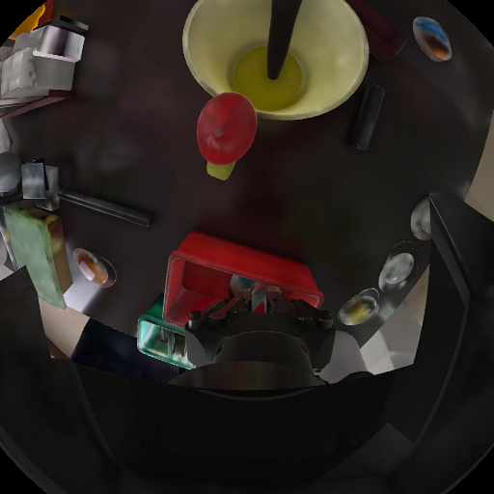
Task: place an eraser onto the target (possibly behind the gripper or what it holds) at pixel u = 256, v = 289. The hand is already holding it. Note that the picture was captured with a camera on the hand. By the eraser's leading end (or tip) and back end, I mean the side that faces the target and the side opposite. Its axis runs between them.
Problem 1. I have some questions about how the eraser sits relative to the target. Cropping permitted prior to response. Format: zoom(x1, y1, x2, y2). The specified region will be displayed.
zoom(200, 250, 300, 350)
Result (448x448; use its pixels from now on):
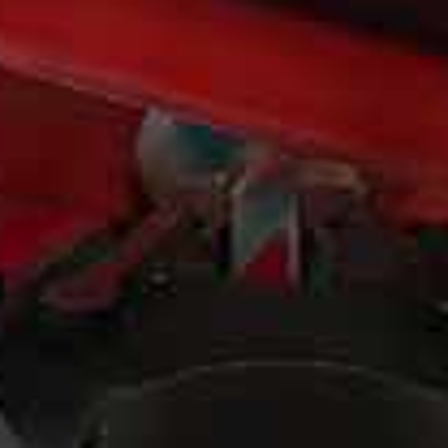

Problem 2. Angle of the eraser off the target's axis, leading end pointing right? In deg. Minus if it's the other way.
+0.7

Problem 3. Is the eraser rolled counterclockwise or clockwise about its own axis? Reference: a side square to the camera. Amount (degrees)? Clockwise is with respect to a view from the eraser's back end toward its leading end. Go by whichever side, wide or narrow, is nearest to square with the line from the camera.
26.5 deg clockwise

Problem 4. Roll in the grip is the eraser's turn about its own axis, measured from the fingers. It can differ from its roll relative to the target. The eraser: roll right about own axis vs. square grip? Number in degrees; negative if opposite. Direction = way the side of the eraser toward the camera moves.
+27.1

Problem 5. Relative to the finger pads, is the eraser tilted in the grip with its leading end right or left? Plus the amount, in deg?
Can't tell exactly from this view: somewhere between 8.0 deg left and 20.0 deg right. A closer look or another angle would help.

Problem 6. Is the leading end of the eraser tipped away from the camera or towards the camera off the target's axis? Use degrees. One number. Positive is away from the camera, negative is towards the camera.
-1.2

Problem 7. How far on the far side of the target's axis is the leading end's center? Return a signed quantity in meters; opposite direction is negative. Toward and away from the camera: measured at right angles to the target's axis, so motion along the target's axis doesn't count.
0.000
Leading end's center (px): [252, 201]
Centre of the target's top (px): [252, 177]
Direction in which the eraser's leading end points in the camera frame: [0.05, -0.51, 0.86]
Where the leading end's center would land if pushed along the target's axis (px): [252, 178]
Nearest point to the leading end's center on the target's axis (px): [252, 200]
